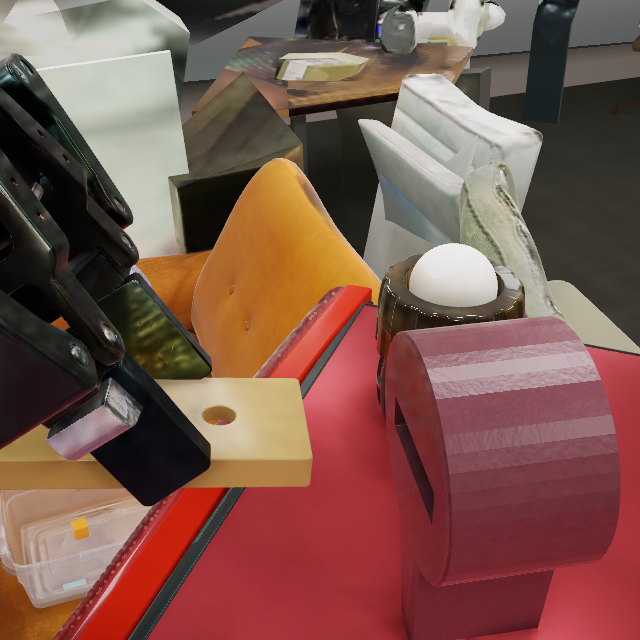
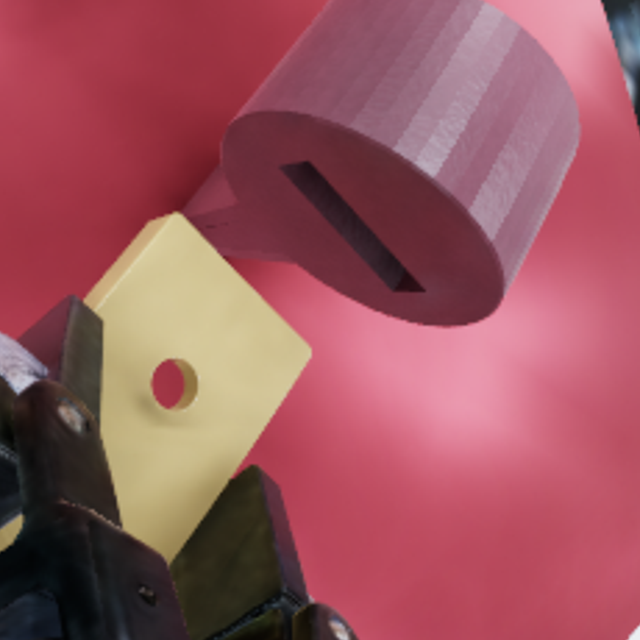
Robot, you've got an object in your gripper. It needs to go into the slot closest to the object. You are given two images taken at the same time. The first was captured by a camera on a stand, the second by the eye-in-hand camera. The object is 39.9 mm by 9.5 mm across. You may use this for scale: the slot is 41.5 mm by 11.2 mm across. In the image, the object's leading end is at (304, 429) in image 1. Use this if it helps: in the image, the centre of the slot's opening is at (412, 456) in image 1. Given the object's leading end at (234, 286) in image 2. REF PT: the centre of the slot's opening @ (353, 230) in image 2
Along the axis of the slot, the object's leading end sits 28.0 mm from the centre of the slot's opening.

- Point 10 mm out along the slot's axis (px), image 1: (377, 460)
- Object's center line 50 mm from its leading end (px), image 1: (126, 428)
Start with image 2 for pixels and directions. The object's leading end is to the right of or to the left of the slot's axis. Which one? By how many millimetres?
Left, 13.1 mm
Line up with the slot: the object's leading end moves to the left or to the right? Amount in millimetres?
Right, 13.1 mm
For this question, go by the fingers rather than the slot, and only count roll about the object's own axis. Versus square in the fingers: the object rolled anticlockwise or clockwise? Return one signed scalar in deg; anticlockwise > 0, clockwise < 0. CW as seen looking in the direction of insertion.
-1
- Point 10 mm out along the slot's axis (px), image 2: (329, 267)
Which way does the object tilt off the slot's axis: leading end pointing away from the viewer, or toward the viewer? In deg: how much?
Away, 7 deg
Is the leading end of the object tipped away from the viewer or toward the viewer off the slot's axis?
Away
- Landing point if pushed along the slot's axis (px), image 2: (312, 180)
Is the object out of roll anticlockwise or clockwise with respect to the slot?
Anticlockwise
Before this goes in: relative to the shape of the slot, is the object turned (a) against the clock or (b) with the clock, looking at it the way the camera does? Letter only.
a
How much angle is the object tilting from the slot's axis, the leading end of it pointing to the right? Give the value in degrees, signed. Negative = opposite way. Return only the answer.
-1
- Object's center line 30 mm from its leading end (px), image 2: (144, 408)
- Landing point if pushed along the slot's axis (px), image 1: (399, 417)
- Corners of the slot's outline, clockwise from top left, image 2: (277, 166), (308, 160), (426, 291), (392, 291)
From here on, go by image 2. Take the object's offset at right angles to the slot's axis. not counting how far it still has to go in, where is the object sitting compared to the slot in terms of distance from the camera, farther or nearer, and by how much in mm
nearer, 8.5 mm
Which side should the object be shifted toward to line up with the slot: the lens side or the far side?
the far side
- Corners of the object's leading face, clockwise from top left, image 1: (298, 377), (313, 458), (310, 487), (296, 403)
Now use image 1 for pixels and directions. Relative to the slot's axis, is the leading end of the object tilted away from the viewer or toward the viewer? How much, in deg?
Away, 3 deg
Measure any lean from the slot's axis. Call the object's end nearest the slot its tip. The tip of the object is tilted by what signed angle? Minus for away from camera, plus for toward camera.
-3°
